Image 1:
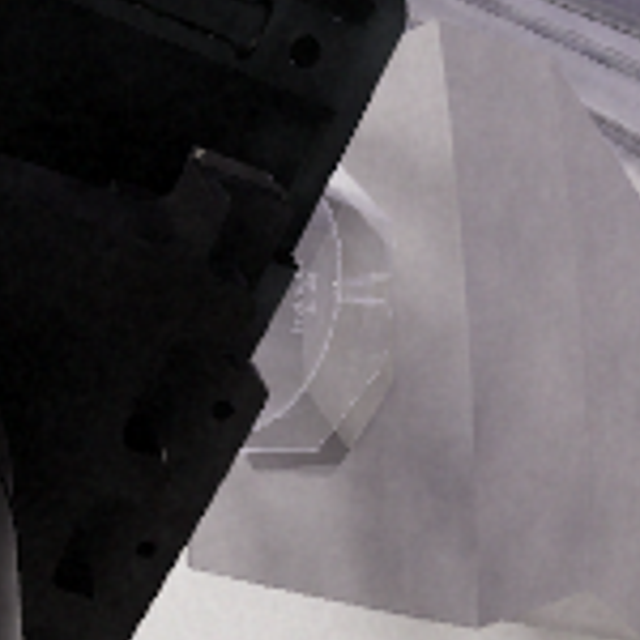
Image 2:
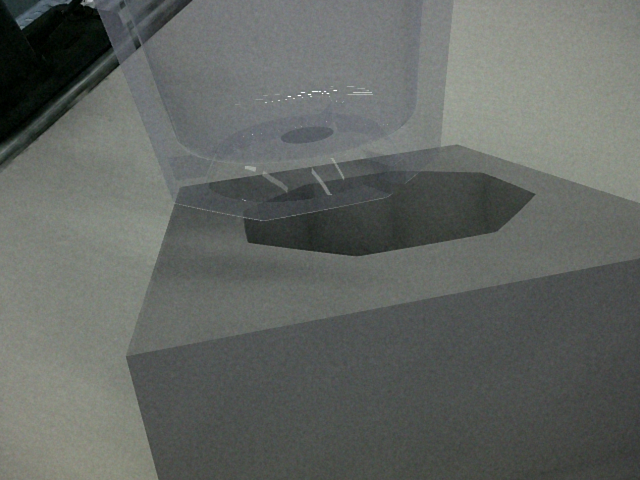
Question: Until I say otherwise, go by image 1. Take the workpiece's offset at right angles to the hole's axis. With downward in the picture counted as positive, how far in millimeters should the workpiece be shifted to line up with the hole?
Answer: +4.2 mm

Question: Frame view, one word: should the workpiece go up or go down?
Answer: down

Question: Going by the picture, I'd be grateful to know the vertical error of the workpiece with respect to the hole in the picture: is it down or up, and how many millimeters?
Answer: Up, 4.2 mm

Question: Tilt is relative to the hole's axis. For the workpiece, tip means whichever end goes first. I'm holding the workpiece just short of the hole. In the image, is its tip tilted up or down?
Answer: Down

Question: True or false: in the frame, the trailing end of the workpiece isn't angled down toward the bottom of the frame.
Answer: True

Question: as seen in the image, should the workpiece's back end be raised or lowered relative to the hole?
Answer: it should be lowered.

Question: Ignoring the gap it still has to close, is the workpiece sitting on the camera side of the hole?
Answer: Yes

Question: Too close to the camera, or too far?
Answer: Too close.
